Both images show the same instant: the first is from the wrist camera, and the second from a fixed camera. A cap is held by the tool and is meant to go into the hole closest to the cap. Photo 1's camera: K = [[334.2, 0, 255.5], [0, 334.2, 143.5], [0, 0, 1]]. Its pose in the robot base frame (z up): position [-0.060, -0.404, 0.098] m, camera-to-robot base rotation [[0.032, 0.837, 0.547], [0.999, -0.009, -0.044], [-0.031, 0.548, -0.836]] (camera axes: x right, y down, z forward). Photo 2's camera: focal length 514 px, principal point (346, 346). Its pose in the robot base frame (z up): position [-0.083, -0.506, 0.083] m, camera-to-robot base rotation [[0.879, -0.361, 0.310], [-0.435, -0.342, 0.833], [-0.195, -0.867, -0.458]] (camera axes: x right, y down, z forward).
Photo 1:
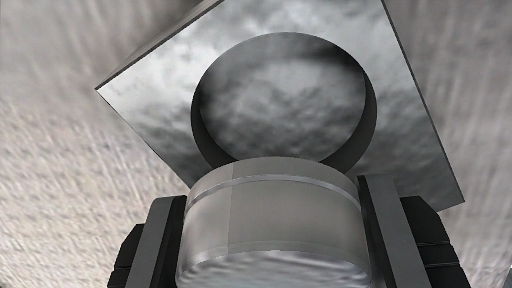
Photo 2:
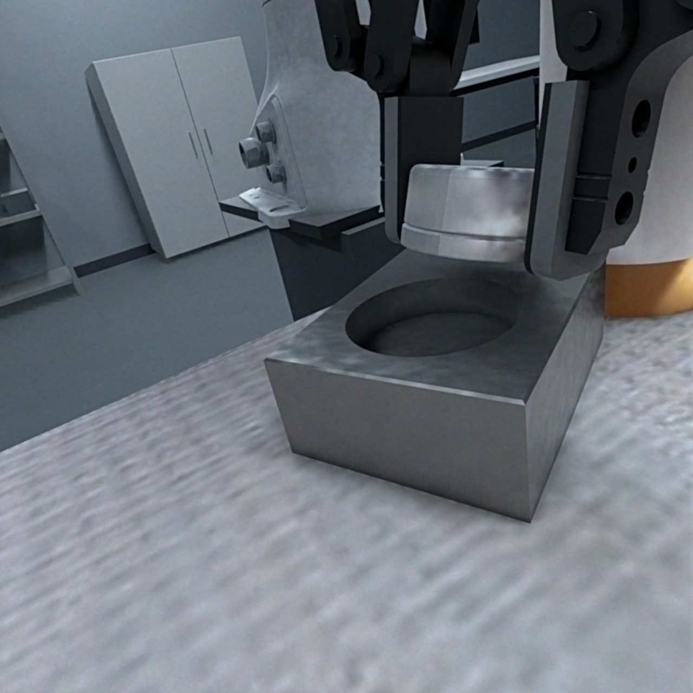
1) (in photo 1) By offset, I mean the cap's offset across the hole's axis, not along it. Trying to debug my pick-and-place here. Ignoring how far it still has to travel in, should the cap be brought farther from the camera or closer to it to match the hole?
Closer

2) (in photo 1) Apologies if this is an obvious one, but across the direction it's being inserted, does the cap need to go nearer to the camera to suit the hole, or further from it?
nearer

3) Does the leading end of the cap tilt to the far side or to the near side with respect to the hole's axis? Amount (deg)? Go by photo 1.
Near side, 15.6°

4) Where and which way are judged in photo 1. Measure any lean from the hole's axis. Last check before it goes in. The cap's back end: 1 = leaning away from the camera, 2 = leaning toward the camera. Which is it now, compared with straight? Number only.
1
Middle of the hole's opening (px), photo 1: (282, 125)
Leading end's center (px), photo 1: (272, 209)
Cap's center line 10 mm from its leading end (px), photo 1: (273, 249)
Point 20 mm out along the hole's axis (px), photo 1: (286, 176)
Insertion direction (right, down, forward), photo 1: [0.03, -0.55, 0.84]
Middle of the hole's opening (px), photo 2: (431, 312)
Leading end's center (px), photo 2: (481, 247)
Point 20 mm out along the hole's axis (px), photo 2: (421, 237)
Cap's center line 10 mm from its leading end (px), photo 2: (486, 206)
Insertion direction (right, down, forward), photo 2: [0.19, 0.87, 0.46]
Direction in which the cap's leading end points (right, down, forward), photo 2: [-0.04, 0.94, 0.34]
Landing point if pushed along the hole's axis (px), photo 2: (485, 295)
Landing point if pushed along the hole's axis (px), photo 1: (272, 175)
